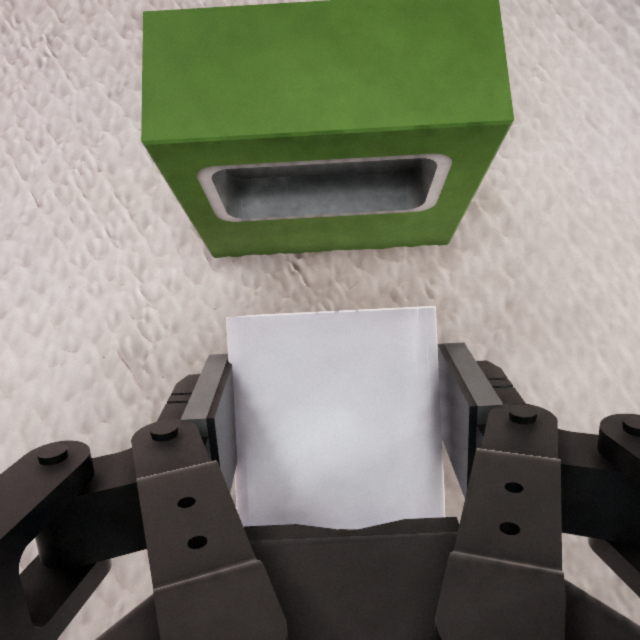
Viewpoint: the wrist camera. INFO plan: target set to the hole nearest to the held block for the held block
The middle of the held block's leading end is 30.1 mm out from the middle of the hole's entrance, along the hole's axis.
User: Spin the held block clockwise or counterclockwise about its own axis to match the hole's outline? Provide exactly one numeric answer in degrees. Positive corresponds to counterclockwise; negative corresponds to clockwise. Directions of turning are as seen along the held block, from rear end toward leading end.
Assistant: -10
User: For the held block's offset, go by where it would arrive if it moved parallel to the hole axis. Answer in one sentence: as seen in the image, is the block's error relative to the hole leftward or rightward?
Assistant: Its error is rightward.
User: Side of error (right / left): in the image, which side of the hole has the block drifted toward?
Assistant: Right
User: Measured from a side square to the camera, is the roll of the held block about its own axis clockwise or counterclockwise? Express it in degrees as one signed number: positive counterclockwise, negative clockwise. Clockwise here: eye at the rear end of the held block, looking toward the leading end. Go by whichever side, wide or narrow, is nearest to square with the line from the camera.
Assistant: 10
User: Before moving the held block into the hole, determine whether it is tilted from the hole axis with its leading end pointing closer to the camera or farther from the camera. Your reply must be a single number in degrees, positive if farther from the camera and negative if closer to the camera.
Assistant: -14
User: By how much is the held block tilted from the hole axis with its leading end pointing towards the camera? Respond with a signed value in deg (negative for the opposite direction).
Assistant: 14
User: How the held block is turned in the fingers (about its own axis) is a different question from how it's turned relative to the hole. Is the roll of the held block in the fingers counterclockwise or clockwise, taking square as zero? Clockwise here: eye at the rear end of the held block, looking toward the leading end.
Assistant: Counterclockwise
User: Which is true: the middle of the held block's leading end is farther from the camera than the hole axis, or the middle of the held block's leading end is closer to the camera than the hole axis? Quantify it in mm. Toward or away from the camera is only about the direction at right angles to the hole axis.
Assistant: 4.1 mm farther
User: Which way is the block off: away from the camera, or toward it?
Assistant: away
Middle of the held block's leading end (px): (334, 311)
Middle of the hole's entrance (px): (325, 191)
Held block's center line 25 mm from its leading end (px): (339, 412)
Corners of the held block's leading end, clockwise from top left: (220, 317), (254, 314), (435, 305), (434, 307)
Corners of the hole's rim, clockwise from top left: (207, 170), (440, 157), (422, 208), (229, 219)
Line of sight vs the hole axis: 66 deg
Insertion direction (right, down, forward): [-0.05, -0.98, 0.22]
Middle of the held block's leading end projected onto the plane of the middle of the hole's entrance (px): (327, 197)
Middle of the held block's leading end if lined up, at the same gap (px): (331, 307)
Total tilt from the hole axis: 14 deg
